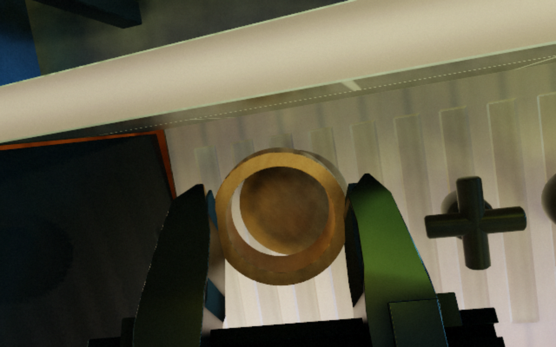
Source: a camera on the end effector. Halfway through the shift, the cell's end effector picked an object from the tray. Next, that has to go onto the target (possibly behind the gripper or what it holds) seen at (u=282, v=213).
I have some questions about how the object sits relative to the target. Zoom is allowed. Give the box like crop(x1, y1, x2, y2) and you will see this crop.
crop(200, 110, 410, 320)
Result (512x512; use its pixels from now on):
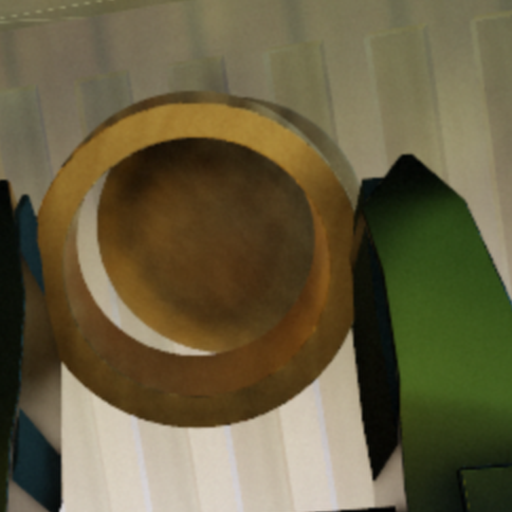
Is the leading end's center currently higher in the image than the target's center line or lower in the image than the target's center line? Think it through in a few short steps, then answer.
Leading end at (195, 240), target at (200, 251)
Gap along the axis ≈ 4.6 mm
Pushed straight on, it lands at (203, 233)
Its miss has a component of 17.4 px up in the image
Scale that way ≈ 6.99 px/mm
Offset = 17.4 / 6.99 = 2.5 mm
Final answer: higher
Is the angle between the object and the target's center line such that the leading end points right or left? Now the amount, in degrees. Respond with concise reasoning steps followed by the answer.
Leading end at (195, 240)
10 mm back along its center line: (196, 258)
If it were straight, that would be at (178, 257)
The difference has a component of 17.4 px right
At about 7.7 px/mm, that's 17.4 / 7.7 = 2.3 mm
Its tail end leans asin(2.3 / 10) = 13° that way, so its leading end points left
Final answer: 13° left
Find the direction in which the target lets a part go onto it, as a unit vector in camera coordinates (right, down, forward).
[0.23, -0.14, 0.96]
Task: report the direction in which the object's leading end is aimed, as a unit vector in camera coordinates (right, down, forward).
[0.00, -0.14, 0.99]
